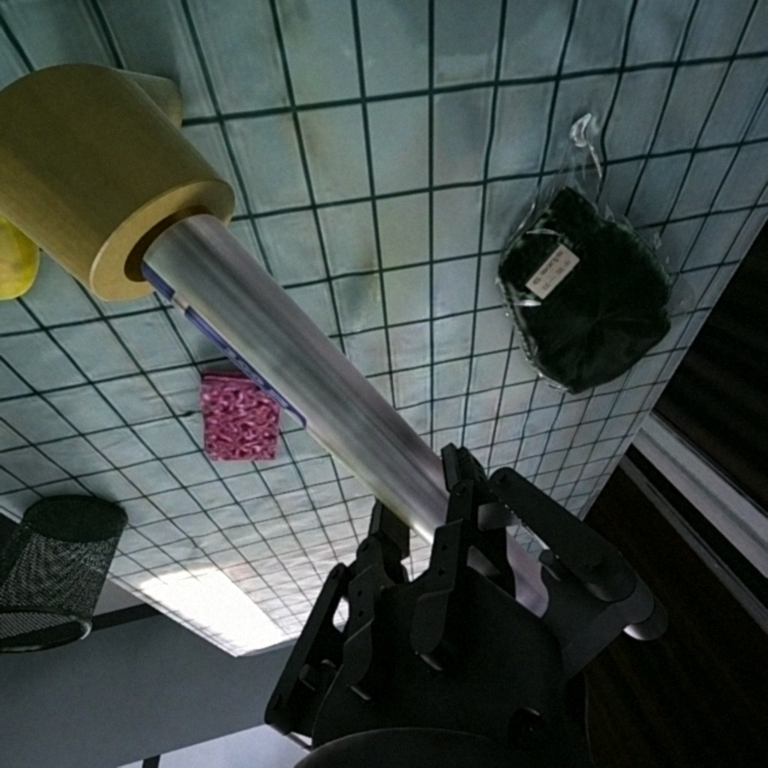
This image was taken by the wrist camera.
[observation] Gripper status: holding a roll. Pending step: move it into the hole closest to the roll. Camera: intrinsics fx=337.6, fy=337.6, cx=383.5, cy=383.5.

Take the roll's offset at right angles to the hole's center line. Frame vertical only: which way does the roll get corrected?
Toward the bottom

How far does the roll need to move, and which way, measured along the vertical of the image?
2.0 mm toward the bottom
